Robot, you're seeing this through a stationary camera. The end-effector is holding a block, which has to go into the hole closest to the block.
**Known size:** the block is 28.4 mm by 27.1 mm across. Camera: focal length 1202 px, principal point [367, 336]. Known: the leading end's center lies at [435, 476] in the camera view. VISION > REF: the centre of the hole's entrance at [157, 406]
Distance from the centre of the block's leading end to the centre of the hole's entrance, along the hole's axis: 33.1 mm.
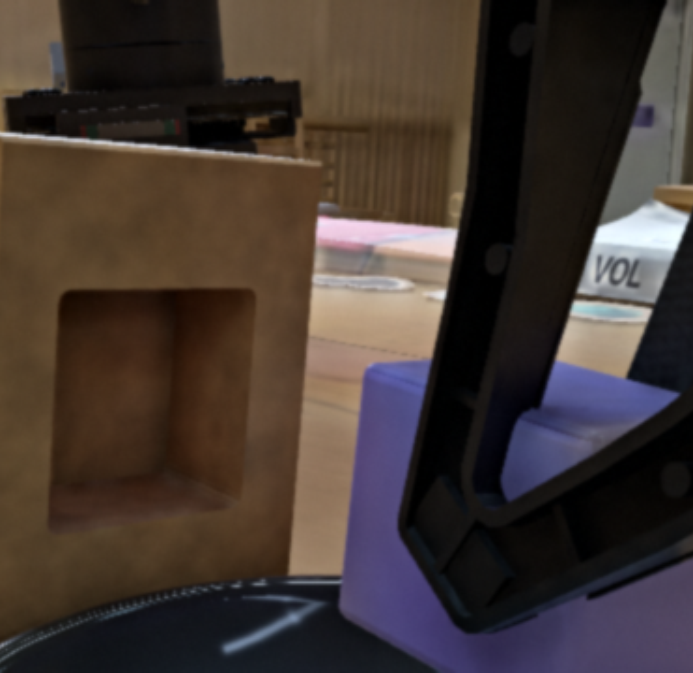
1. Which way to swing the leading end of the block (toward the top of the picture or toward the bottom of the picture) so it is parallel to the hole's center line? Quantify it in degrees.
down, 1.4°

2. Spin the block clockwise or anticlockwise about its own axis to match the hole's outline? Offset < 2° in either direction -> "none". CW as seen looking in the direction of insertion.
none

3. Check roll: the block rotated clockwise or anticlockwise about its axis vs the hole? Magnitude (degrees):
clockwise, 0.1°

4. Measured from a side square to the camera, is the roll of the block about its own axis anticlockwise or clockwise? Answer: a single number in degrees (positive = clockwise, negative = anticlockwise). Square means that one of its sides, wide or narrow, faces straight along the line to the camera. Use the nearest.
-21.3

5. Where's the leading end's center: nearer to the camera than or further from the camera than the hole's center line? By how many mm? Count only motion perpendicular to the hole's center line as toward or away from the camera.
further, 16.2 mm

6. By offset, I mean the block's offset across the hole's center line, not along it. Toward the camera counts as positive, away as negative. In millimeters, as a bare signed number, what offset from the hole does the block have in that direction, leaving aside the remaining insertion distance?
-16.2

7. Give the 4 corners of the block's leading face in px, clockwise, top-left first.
[358, 360], [529, 350], [500, 575], [331, 616]

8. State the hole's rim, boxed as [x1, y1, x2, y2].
[46, 288, 257, 537]

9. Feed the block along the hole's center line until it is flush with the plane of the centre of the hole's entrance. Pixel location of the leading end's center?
[262, 414]

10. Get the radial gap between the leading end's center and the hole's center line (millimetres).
16.7 mm
